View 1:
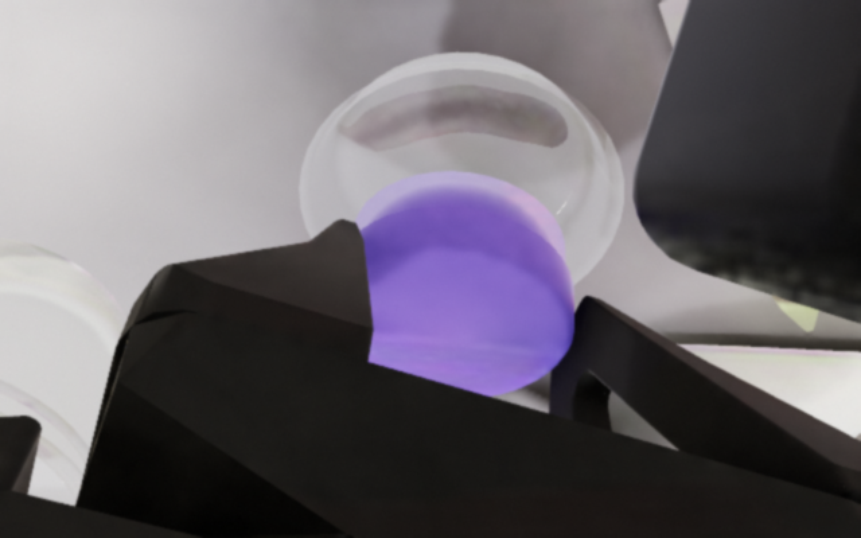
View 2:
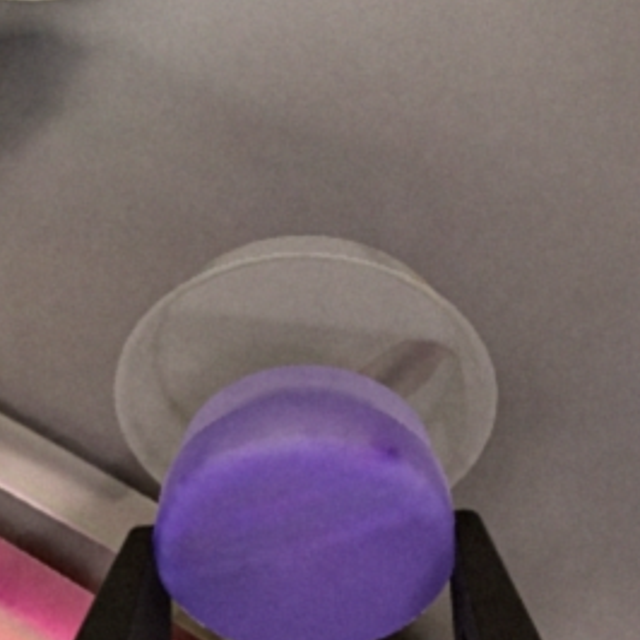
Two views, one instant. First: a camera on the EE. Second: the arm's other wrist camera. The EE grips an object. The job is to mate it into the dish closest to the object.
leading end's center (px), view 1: (458, 249)
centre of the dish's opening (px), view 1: (460, 203)
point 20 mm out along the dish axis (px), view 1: (459, 275)
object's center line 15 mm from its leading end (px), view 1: (450, 315)
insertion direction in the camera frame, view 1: [0.03, -0.66, 0.75]
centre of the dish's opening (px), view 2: (305, 410)
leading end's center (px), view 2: (305, 470)
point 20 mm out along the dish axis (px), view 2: (302, 505)
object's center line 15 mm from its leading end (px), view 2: (305, 540)
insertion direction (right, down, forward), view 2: [0.01, -0.65, 0.76]
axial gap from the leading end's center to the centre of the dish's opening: 13.2 mm
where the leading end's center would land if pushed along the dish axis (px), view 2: (307, 409)
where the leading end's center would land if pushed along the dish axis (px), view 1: (458, 203)

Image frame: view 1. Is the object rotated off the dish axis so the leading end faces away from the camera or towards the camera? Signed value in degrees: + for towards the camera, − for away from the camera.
6

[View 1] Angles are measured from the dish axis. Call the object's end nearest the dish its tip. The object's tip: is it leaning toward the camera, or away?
toward

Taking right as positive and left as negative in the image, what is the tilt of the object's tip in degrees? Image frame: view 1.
4°

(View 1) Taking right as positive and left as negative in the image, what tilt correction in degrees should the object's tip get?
-4°
